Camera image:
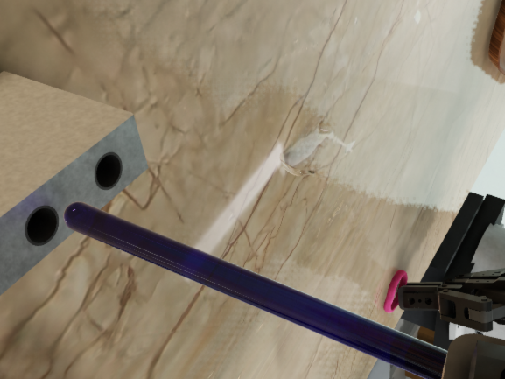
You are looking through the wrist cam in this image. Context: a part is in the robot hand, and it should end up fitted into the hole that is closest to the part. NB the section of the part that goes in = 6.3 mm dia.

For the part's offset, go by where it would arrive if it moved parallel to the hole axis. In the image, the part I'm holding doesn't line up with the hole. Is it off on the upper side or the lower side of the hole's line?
upper

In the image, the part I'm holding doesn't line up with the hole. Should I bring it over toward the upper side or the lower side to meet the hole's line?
lower

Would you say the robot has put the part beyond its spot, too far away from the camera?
Yes
